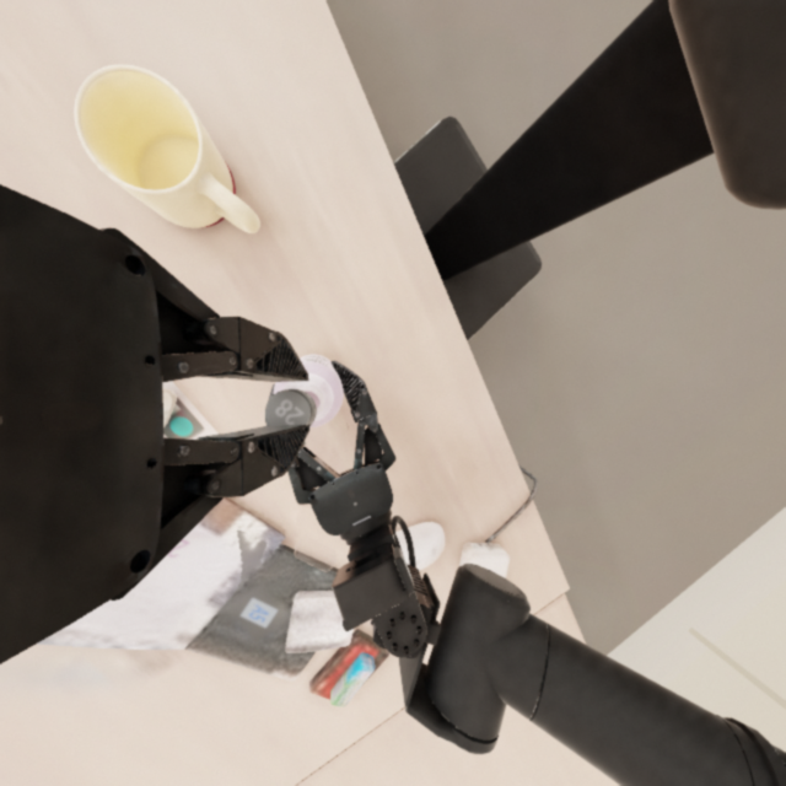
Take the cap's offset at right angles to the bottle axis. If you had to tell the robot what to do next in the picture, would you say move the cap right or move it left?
I'd say move it right.
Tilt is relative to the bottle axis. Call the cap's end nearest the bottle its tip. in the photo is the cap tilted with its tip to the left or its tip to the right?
right
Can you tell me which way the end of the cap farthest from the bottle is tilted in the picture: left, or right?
Left
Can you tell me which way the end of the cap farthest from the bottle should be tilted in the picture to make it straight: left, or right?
Right
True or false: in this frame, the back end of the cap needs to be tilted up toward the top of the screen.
False
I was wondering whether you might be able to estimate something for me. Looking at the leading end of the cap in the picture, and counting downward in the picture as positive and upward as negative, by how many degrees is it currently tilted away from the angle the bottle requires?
+12°
